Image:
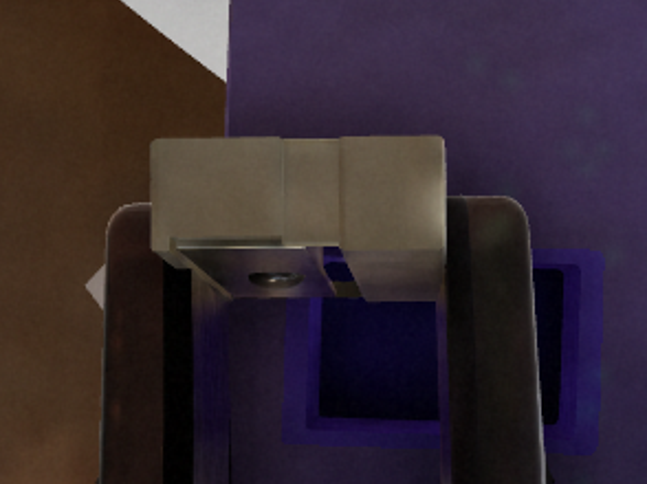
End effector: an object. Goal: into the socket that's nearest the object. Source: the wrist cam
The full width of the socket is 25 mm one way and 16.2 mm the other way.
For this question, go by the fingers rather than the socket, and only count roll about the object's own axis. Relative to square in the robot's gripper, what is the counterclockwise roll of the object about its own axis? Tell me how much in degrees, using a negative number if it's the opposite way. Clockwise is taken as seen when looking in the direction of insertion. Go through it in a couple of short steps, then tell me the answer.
Across its leading end, its midline runs from (331, 174) to (332, 302)
Square in the fingers, that would run from (330, 174) to (334, 302)
So it's rolled about 1° clockwise
=> -1
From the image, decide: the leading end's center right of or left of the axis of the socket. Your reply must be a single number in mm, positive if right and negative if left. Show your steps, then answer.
Leading end at (332, 238), socket at (443, 347)
Gap along the axis ≈ 9.2 mm
Pushed straight in, it lands at (338, 243)
Its miss has a component of 105.2 px left
Scale that way ≈ 10.82 px/mm
Offset = 105.2 / 10.82 = 9.7 mm
=> -9.7
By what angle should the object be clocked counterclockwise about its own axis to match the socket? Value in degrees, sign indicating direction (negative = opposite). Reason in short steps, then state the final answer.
Across its leading end, its midline runs from (331, 174) to (332, 302)
Matched to the socket, that would run from (334, 174) to (330, 302)
So it's rolled about 2° counterclockwise
=> -2
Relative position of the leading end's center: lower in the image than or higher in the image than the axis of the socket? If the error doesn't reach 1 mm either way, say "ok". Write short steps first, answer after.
Leading end at (332, 238), socket at (443, 347)
Gap along the axis ≈ 9.2 mm
Pushed straight in, it lands at (338, 243)
Its miss has a component of 104.7 px up in the image
Scale that way ≈ 10.81 px/mm
Offset = 104.7 / 10.81 = 9.7 mm
=> higher
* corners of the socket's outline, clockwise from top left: (311, 255), (581, 264), (575, 439), (305, 431)
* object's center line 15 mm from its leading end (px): (316, 230)
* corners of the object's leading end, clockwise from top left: (217, 175), (445, 173), (447, 301), (218, 303)
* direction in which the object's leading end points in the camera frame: [0.00, 0.01, 1.00]
